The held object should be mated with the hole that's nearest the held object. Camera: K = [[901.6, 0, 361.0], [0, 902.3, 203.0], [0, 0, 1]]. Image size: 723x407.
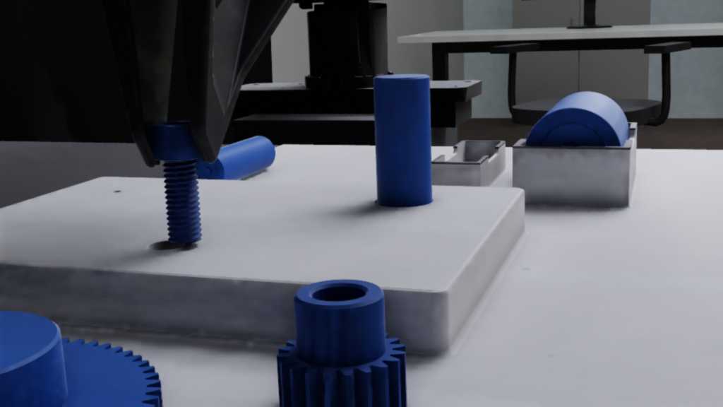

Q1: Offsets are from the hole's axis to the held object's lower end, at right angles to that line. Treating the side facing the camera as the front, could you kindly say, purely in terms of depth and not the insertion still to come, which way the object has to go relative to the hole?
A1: Toward the back
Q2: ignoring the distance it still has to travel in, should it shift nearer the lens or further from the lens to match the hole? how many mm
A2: further from the lens, 2.9 mm
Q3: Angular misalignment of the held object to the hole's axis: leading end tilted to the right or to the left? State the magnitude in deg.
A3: left, 1°
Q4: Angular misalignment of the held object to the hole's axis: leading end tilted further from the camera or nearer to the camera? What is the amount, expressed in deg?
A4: nearer, 1°
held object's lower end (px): (185, 240)
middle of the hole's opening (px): (166, 244)
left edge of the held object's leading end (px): (167, 241)
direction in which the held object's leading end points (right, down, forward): [0.03, 0.98, 0.20]
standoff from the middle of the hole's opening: 1.5 mm
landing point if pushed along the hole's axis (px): (185, 246)
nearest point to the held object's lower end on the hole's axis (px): (166, 238)
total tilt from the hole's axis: 1°
